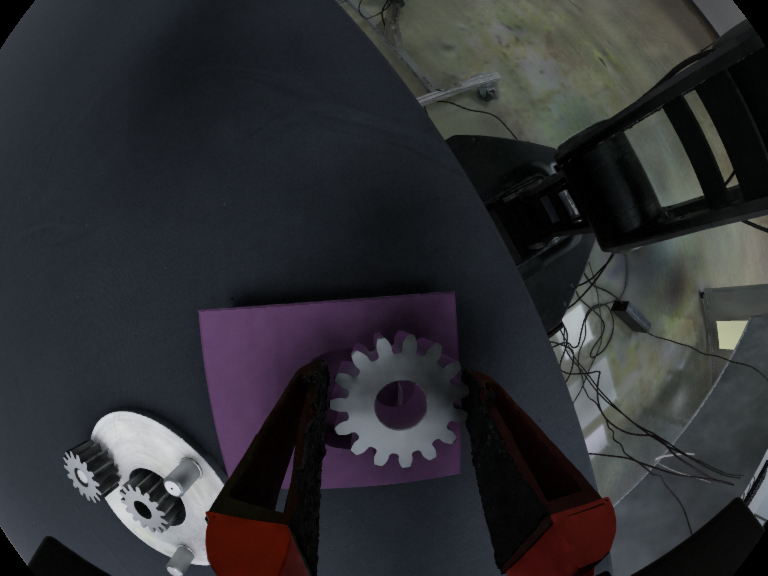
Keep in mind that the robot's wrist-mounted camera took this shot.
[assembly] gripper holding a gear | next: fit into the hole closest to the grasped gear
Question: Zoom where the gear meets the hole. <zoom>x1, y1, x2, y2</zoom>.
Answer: <zoom>260, 210, 550, 500</zoom>
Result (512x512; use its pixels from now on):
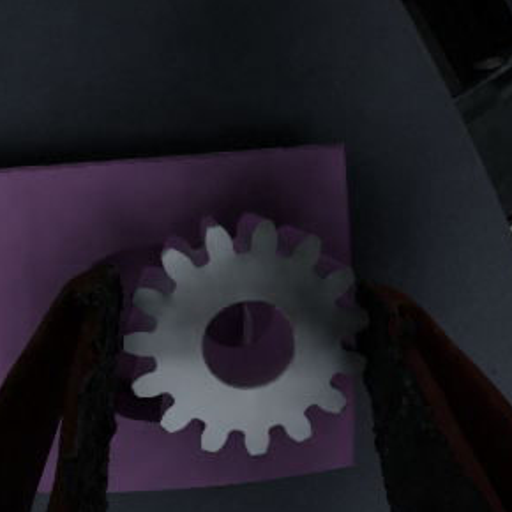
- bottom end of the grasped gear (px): (235, 312)
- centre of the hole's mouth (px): (155, 338)
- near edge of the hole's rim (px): (144, 243)
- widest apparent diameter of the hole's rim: 192 px
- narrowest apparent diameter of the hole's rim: 177 px
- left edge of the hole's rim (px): (60, 344)
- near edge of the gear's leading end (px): (225, 212)
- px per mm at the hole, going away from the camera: 3.9
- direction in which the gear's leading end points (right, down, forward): [-0.07, 0.09, 0.99]
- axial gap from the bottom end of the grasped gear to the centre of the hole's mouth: 16 mm
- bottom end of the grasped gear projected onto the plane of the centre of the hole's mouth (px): (228, 293)
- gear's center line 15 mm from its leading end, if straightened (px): (244, 335)
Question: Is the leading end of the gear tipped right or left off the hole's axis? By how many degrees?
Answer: 0°
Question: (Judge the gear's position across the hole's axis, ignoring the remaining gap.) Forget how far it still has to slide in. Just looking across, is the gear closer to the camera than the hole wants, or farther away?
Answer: closer
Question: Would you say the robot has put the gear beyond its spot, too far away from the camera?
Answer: No
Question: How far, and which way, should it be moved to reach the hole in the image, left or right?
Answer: 18 mm left
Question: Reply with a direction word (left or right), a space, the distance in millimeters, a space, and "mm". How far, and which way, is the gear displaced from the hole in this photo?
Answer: right 18 mm
